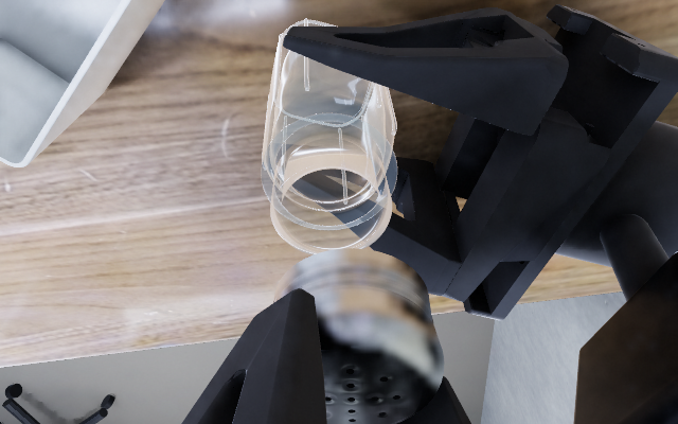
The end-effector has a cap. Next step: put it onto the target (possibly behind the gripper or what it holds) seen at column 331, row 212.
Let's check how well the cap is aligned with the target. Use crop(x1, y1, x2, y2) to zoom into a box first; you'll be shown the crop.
crop(160, 24, 560, 424)
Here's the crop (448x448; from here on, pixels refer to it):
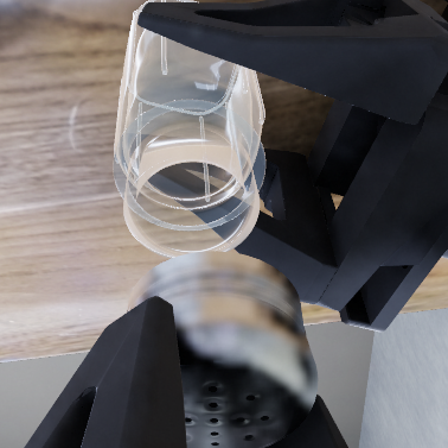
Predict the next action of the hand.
Tilt the cap's tail end 4° right, pivoting on its leading end. Move the cap 3.0 mm left and 8.7 mm towards the camera. Then push it straight on.
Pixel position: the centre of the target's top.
[191, 210]
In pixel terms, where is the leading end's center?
[214, 315]
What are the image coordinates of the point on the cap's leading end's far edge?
[217, 367]
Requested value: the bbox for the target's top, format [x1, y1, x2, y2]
[123, 151, 259, 260]
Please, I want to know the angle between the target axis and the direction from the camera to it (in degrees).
37°
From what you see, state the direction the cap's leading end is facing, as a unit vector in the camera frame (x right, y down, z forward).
[0.02, -0.60, 0.80]
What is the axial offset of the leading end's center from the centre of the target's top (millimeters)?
22.3 mm
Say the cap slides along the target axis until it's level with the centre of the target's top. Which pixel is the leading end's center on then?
[207, 239]
